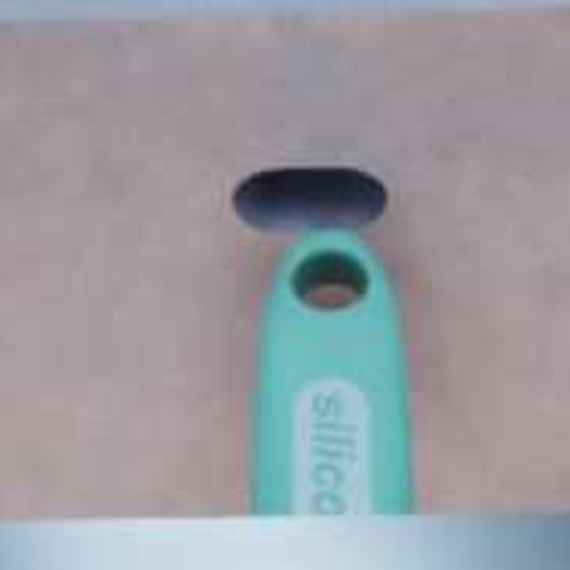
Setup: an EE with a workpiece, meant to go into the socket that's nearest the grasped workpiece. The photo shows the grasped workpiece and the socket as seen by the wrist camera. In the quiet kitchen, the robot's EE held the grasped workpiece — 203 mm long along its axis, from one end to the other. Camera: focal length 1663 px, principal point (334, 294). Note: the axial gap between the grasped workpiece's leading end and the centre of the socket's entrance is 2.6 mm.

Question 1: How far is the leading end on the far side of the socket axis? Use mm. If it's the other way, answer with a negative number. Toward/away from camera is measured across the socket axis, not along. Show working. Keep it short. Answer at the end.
Leading end at (329, 236), socket at (309, 200)
Gap along the axis ≈ 2.6 mm
Pushed straight in, it lands at (329, 219)
Its miss has a component of 18.5 px away from the camera
Scale that way ≈ 6.97 px/mm
Offset = 18.5 / 6.97 = 2.7 mm
Answer: 2.7
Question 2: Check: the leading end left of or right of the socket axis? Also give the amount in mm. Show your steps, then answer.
Leading end at (329, 236), socket at (309, 200)
Gap along the axis ≈ 2.6 mm
Pushed straight in, it lands at (329, 219)
Its miss has a component of 19.4 px right
Scale that way ≈ 9.67 px/mm
Offset = 19.4 / 9.67 = 2.0 mm
Answer: Right, 2.0 mm
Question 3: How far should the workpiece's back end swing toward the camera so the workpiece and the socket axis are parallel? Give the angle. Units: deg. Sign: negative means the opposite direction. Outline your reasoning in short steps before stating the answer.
Leading end at (329, 236)
20 mm back along its center line: (331, 397)
If it were straight, that would be at (333, 385)
The difference has a component of 12.7 px away from the camera
At about 6.73 px/mm, that's 12.7 / 6.73 = 1.9 mm
Its back end leans asin(1.9 / 20) = 5° that way, so its leading end points toward the camera
Answer: 5
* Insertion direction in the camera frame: [-0.02, -0.73, 0.68]
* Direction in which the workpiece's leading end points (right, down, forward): [-0.01, -0.79, 0.61]
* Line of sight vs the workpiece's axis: 50 degrees
